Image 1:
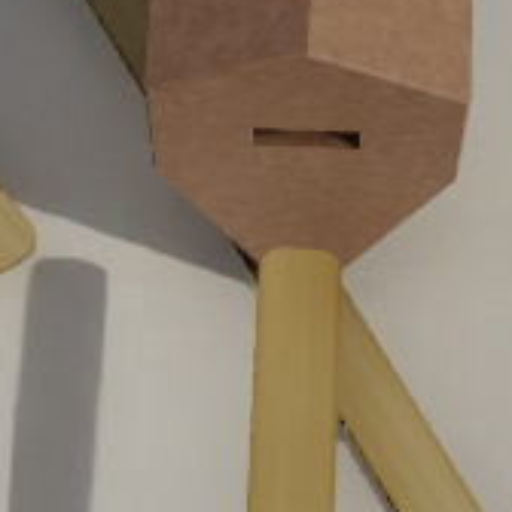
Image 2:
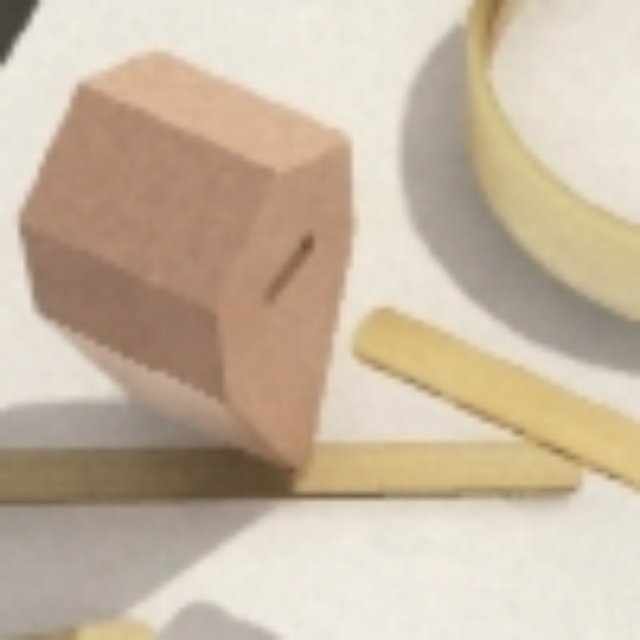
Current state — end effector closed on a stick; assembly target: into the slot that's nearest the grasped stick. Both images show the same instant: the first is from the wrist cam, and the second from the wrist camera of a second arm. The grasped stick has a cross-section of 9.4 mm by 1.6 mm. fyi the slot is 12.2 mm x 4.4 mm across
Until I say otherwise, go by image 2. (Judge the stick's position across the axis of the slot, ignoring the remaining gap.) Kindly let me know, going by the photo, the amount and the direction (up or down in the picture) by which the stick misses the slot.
Down, 2.9 mm
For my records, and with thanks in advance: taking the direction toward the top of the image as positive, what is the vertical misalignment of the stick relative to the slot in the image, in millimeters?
-2.9 mm
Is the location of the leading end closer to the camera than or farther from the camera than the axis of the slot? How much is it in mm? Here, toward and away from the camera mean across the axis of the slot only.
Farther, 4.4 mm
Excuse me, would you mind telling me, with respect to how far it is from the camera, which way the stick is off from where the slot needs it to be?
Too far from the camera
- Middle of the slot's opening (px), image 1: (305, 138)
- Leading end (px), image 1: (301, 251)
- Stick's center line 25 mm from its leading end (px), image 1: (292, 464)
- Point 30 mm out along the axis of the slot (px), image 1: (295, 391)
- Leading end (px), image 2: (360, 327)
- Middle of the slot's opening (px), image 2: (288, 270)
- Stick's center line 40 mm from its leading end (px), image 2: (609, 443)
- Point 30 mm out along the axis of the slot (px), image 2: (474, 356)
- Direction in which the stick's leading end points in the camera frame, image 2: [-0.85, -0.45, 0.27]
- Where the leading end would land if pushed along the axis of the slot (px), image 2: (290, 294)
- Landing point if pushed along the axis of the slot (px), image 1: (304, 158)
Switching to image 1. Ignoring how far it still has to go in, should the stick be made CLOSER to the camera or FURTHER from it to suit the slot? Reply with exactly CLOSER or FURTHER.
CLOSER
